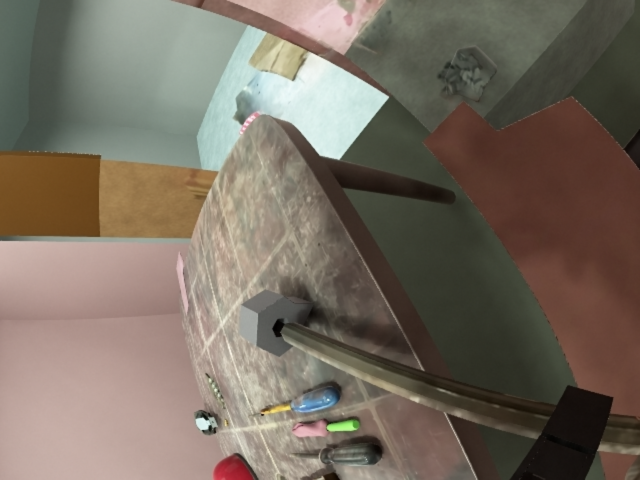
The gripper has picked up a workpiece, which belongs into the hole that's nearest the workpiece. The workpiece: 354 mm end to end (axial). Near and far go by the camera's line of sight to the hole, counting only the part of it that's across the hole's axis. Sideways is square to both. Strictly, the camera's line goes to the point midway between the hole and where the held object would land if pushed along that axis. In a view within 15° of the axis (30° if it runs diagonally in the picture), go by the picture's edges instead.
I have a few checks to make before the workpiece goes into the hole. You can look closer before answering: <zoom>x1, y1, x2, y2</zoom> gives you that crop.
<zoom>230, 290, 330, 390</zoom>
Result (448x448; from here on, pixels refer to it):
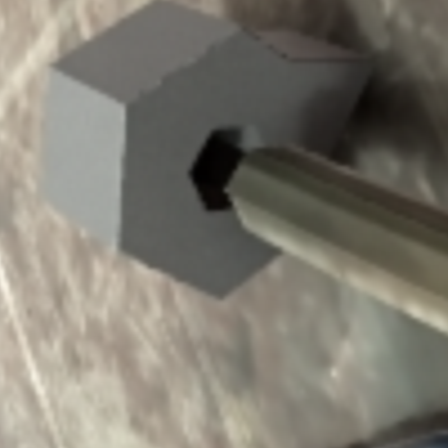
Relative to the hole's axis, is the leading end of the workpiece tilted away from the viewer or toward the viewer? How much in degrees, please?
1° toward
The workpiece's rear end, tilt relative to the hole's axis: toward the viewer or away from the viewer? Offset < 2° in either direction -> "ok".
ok
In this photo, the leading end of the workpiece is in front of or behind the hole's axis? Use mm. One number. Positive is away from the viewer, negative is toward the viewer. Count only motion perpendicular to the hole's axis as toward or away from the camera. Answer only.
1.7
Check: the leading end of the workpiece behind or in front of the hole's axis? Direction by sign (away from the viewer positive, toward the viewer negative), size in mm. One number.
1.7
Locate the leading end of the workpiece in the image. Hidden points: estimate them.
(262, 183)
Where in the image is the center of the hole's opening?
(230, 168)
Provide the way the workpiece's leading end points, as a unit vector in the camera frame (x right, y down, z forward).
[-0.67, -0.04, 0.74]
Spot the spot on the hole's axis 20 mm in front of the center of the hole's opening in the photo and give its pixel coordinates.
(281, 193)
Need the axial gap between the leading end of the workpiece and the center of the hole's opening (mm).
10.4
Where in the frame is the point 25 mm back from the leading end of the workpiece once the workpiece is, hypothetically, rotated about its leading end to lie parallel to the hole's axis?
(330, 216)
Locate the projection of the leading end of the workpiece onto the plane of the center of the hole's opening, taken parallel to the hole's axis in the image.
(236, 170)
